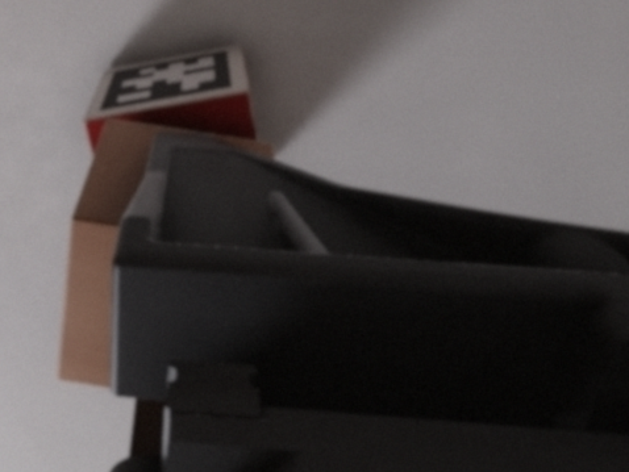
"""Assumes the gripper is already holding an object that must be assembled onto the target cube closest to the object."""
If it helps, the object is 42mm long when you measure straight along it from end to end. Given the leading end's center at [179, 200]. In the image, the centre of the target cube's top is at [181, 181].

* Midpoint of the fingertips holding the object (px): [180, 212]
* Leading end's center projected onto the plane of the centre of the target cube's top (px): [179, 195]

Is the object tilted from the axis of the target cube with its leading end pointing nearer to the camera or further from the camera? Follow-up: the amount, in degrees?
Nearer, 4.3 deg

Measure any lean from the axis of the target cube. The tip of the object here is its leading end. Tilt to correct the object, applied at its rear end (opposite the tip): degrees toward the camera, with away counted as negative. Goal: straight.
4.3°

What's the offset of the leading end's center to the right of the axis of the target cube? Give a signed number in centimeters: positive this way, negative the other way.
0.0

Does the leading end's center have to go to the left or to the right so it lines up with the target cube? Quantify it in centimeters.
0.0 cm

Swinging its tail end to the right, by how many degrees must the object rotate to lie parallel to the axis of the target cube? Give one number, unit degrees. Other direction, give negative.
1.5

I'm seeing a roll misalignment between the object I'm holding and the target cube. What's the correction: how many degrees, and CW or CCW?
19.5° CCW

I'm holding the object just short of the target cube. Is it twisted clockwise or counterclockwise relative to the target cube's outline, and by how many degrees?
Clockwise, 19.5 degrees.

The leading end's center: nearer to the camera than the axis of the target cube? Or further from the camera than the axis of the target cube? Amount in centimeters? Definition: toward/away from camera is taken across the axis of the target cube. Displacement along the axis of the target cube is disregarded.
Further, 0.4 cm

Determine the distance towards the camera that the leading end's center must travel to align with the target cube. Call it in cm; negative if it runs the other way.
0.4
